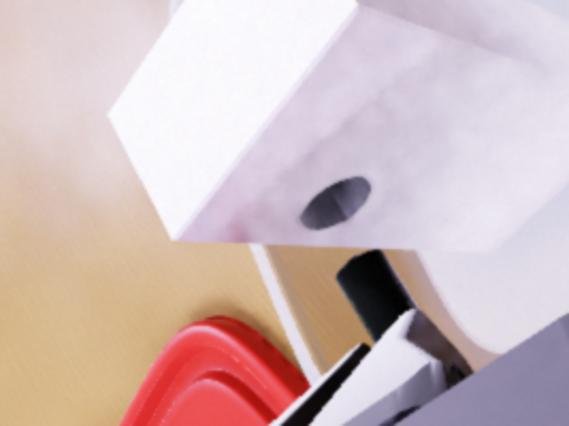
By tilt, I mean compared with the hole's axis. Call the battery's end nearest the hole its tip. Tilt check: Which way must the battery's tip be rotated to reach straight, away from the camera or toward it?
The tip must be rotated 8° away from the camera.
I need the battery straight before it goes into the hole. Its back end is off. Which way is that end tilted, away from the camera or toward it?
Away from the camera.
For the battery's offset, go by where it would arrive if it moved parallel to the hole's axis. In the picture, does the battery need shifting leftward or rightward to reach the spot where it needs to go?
It needs shifting rightward.
